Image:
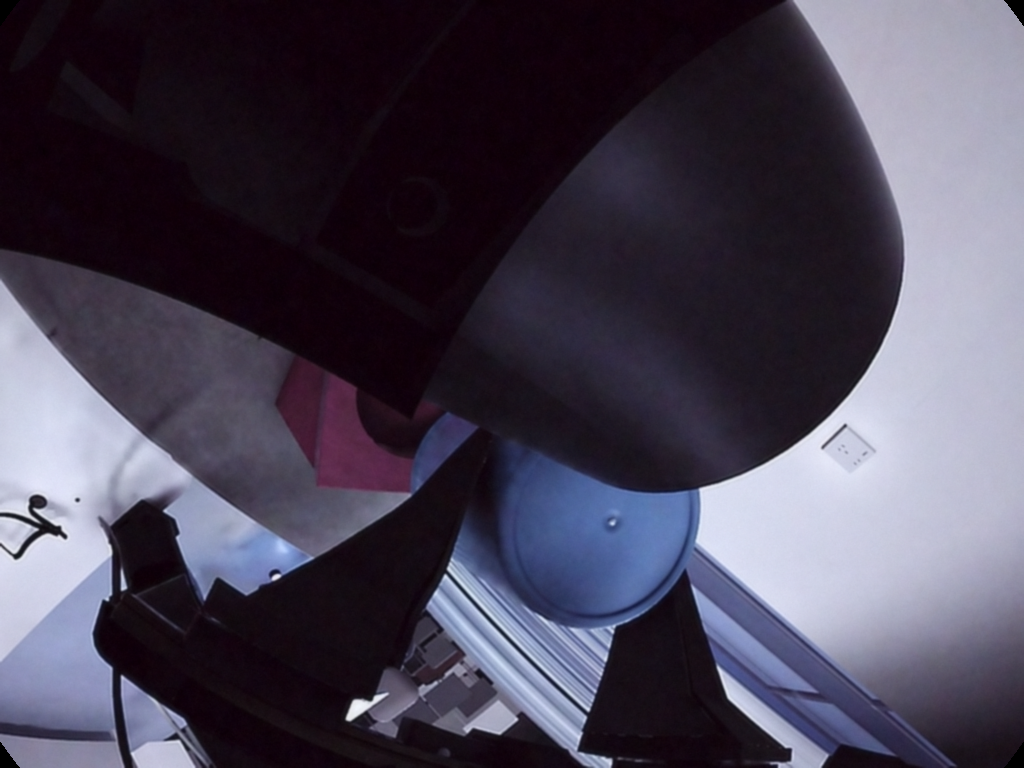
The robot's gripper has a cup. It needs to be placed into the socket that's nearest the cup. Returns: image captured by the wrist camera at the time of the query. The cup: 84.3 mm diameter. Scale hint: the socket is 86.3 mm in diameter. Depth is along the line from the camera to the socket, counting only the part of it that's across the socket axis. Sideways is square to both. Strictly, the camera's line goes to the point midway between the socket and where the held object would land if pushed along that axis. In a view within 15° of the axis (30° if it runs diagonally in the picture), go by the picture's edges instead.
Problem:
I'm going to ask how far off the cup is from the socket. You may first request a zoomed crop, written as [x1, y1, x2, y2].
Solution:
[230, 268, 730, 768]
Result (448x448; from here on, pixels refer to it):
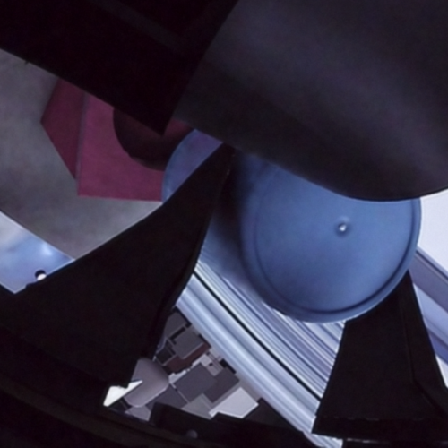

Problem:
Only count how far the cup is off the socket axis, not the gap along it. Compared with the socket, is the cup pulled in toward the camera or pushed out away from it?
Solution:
Pushed out

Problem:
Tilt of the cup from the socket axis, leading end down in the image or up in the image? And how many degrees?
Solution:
Down, 4.7°

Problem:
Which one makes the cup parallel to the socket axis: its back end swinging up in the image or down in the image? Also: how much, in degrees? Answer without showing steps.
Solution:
Down, 4.7°

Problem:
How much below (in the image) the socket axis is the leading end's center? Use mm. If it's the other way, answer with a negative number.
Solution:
24

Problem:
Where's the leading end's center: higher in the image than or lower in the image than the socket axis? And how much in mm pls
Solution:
Lower, 24 mm

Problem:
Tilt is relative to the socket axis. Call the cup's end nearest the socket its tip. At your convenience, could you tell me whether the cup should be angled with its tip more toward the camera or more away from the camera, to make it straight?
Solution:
Toward

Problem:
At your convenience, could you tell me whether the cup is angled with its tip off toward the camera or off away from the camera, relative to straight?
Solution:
Away
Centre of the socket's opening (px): [169, 115]
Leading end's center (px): [242, 193]
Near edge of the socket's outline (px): [119, 89]
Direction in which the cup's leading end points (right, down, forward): [-0.27, 0.14, 0.95]
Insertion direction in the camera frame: [-0.48, -0.07, 0.88]
